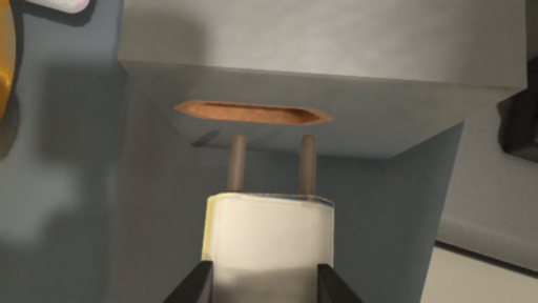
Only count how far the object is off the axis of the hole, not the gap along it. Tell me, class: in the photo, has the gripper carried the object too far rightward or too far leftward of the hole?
It has carried it too far rightward.
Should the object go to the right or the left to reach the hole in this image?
The left
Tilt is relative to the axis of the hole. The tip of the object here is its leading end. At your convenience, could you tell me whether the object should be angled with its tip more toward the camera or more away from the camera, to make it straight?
Toward
